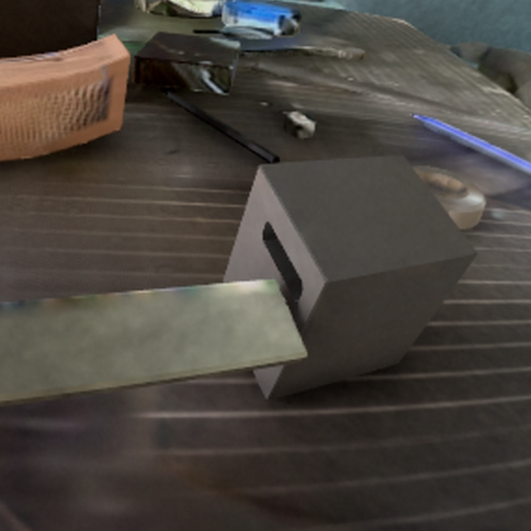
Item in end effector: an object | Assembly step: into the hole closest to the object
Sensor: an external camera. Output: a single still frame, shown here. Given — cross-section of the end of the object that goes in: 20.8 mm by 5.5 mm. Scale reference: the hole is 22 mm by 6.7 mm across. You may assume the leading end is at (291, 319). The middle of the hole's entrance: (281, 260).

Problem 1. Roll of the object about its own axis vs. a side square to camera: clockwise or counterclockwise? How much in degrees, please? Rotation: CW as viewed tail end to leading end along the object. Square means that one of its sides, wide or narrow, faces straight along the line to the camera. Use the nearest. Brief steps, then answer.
Across its leading end, its midline runs from (278, 282) to (306, 359)
Square to the camera, that would run from (285, 277) to (298, 362)
So it's rolled about 21° counterclockwise
So: counterclockwise, 21 degrees
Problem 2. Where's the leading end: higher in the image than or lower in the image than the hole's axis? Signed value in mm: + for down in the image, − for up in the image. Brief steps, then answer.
Leading end at (291, 319), hole at (281, 260)
Gap along the axis ≈ 1.4 mm
Pushed straight in, it lands at (297, 318)
Its miss has a component of 60.2 px down in the image
Scale that way ≈ 4.21 px/mm
Offset = 60.2 / 4.21 = 14.3 mm
So: 14.3
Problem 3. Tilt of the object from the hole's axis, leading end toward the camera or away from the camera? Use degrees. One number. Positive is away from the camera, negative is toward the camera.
2
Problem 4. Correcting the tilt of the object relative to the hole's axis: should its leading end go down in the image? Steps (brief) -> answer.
Leading end at (291, 319)
50 mm back along its center line: (79, 350)
If it were straight, that would be at (80, 362)
The difference has a component of 12.3 px up in the image
At about 4.91 px/mm, that's 12.3 / 4.91 = 2.5 mm
Its tail end leans asin(2.5 / 50) = 3° that way, so its leading end points down in the image
So: no
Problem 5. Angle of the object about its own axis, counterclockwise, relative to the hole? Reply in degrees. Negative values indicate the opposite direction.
-11
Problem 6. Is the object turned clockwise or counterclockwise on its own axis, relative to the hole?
clockwise
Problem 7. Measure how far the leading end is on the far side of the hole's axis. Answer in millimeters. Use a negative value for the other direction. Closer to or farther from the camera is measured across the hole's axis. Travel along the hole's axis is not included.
-2.3
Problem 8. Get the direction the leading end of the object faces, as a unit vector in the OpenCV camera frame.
[0.85, -0.09, 0.52]
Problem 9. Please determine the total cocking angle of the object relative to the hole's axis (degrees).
4 degrees
